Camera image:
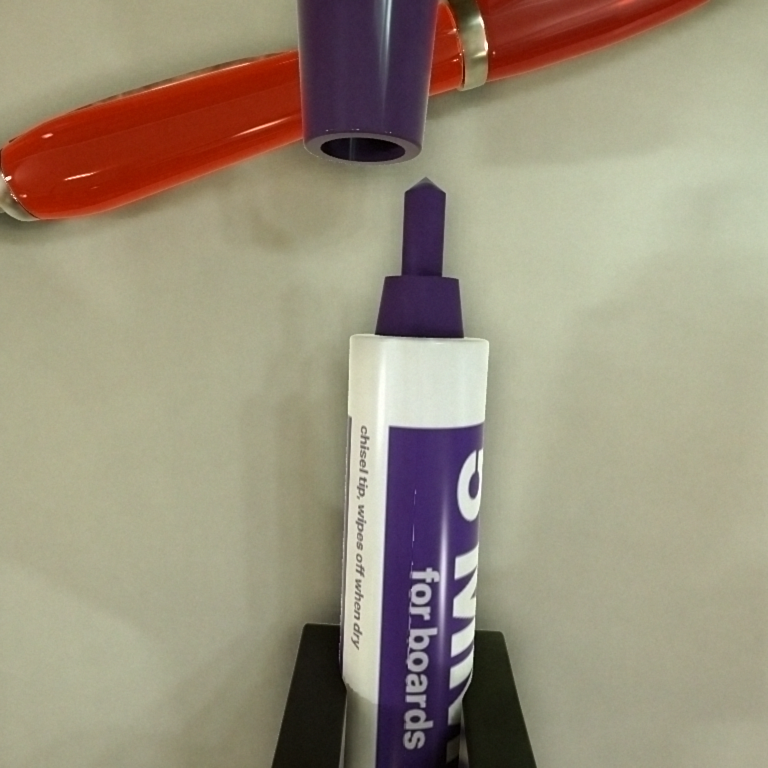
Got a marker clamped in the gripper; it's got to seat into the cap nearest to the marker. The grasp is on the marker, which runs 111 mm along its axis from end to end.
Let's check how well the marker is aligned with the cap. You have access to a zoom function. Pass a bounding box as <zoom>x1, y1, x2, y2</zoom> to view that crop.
<zoom>260, 0, 730, 470</zoom>
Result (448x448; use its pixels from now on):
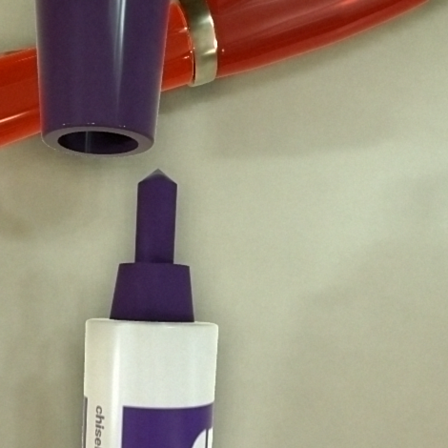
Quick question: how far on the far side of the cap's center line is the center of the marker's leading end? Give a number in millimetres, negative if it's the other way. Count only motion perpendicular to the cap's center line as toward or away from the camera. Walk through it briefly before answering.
Leading end at [158, 168], cap at [98, 143]
Gap along the axis ≈ 4.9 mm
Pushed straight in, it lands at [159, 127]
Its miss has a component of 18.3 px nearer to the camera
Scale that way ≈ 2.29 px/mm
Offset = 18.3 / 2.29 = 8.0 mm
Final answer: -8.0
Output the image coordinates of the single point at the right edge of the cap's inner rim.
[139, 145]
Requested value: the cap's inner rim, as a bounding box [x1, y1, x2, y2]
[57, 130, 138, 154]
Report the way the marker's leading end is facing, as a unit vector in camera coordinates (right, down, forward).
[0.04, -0.99, -0.11]
